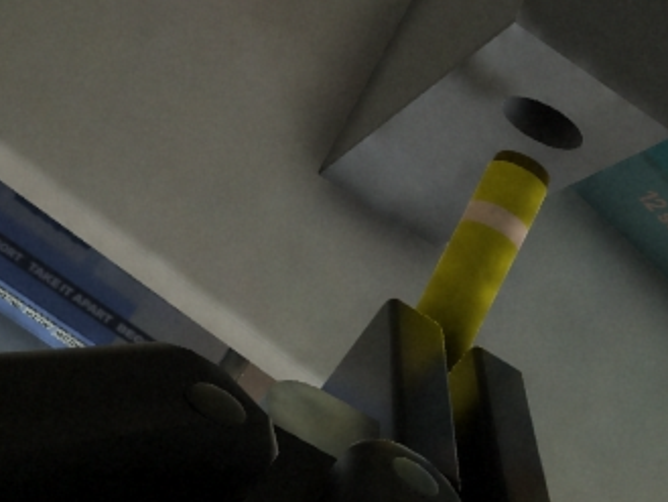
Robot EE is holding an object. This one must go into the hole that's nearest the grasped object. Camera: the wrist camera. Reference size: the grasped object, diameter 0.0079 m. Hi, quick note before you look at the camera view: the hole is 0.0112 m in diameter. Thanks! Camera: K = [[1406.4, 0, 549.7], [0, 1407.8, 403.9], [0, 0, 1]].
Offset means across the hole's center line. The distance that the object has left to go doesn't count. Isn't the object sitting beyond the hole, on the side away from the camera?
No
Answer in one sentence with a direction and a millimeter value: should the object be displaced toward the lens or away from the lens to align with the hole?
It should be displaced 1.8 mm away from the lens.
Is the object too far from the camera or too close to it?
Too close to the camera, by 1.8 mm.
